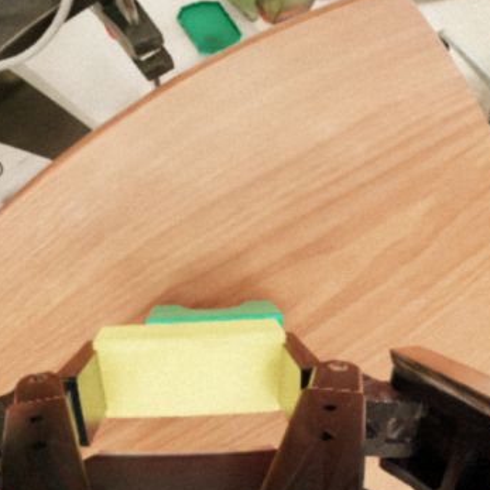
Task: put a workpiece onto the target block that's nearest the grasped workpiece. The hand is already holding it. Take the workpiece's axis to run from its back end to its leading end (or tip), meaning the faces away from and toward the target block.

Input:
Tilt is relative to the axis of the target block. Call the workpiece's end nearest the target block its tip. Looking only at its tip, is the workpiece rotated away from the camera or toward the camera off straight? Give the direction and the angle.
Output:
Toward the camera, 6°

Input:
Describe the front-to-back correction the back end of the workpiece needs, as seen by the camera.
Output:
Leaning toward the camera

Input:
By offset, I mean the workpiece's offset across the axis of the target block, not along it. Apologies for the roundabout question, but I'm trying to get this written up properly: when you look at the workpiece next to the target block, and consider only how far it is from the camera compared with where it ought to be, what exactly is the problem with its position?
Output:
It's too close to the camera

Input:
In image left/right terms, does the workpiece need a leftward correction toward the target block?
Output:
No

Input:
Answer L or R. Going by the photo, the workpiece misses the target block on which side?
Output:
L
